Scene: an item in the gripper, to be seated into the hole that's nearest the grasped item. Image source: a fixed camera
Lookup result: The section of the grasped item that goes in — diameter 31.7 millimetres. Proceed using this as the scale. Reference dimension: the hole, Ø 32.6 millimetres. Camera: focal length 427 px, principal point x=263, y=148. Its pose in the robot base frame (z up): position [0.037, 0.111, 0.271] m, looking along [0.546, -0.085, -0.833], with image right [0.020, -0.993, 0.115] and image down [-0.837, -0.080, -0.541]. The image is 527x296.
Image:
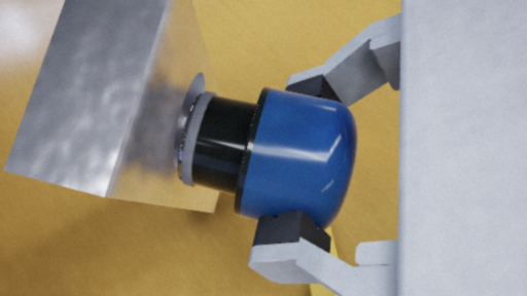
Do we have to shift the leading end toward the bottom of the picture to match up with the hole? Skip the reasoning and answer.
no
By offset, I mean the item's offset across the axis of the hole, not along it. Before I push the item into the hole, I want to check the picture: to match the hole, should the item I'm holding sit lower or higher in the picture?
higher
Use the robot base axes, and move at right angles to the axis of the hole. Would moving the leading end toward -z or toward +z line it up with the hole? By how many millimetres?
+z, 1.2 mm
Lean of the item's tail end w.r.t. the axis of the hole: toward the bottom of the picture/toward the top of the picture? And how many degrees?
up, 1°
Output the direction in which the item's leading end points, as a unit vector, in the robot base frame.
[0.19, 0.98, -0.02]
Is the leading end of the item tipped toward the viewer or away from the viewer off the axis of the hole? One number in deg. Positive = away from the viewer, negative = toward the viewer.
1
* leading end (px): x=191, y=136
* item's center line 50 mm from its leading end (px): x=340, y=172
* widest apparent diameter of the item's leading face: 90 px
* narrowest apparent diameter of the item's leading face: 19 px
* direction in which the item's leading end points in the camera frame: [-0.97, -0.23, 0.04]
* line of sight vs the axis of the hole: 78°
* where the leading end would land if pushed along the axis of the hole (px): x=185, y=135
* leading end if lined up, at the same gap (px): x=196, y=121
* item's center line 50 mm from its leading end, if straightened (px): x=339, y=174
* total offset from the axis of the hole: 5.5 mm
